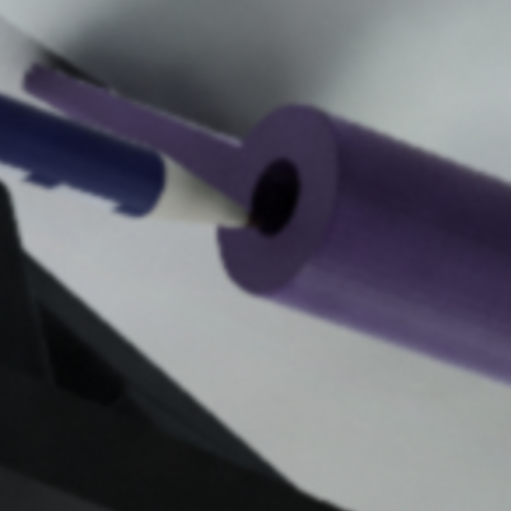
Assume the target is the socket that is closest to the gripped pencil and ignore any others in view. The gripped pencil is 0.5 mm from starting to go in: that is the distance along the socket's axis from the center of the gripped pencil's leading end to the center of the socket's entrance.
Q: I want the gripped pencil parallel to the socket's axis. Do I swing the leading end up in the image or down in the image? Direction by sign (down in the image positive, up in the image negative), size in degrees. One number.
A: 0.4

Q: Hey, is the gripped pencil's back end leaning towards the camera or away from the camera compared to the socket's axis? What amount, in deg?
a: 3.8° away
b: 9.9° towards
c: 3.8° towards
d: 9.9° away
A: b

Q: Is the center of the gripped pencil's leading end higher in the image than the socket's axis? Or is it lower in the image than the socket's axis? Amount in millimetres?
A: Lower, 3 mm
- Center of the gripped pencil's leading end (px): (261, 224)
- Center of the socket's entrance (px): (274, 197)
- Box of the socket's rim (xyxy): [250, 158, 299, 236]
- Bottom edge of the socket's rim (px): (262, 236)
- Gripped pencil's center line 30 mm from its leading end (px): (52, 151)
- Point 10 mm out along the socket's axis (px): (199, 169)
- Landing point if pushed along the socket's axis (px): (265, 226)
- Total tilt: 9.9°
